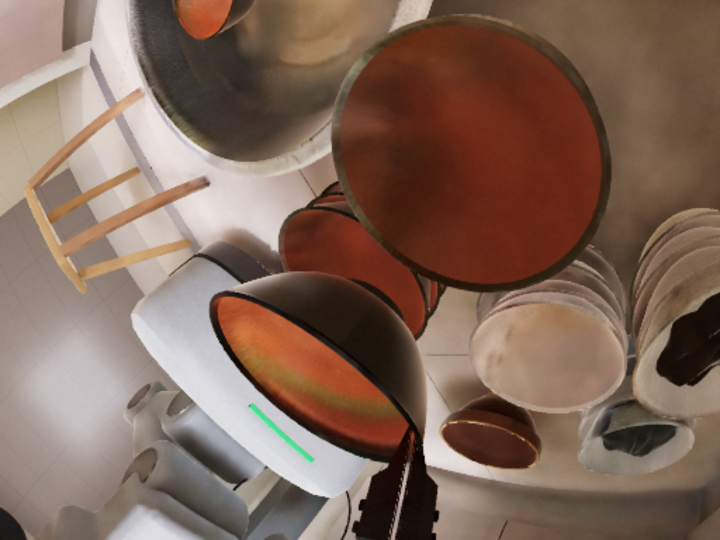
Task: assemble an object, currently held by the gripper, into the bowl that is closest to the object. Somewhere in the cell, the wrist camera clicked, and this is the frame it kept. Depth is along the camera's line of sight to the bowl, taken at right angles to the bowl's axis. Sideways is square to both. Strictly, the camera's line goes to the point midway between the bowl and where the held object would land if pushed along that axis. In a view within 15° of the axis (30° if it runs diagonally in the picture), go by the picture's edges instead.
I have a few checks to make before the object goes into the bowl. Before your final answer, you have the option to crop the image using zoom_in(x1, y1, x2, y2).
zoom_in(240, 120, 660, 540)
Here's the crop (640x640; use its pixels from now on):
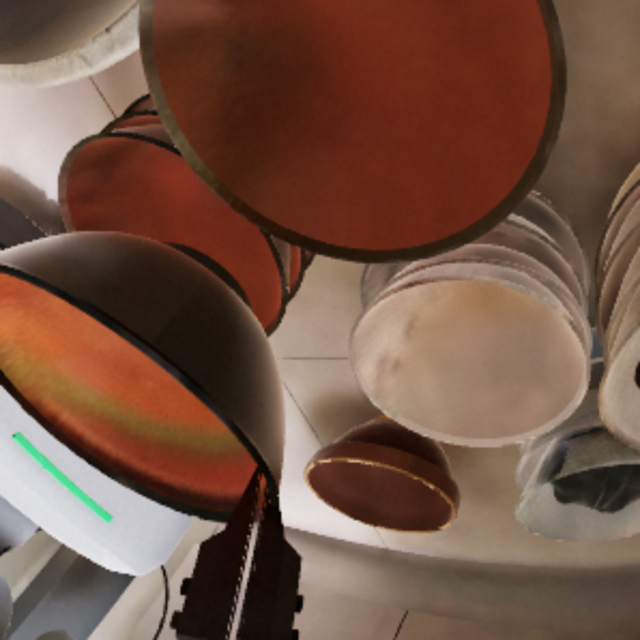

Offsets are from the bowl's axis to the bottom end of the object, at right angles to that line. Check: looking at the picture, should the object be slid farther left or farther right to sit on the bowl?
Farther left

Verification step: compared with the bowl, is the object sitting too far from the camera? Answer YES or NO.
NO

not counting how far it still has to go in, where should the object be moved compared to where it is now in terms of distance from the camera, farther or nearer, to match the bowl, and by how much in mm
farther, 27 mm
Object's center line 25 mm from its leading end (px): (156, 342)
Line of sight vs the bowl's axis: 56 deg
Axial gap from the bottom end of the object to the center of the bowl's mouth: 23 mm
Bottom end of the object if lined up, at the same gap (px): (129, 287)
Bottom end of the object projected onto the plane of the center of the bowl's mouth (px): (222, 258)
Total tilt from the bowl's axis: 1 deg
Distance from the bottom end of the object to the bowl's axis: 35 mm
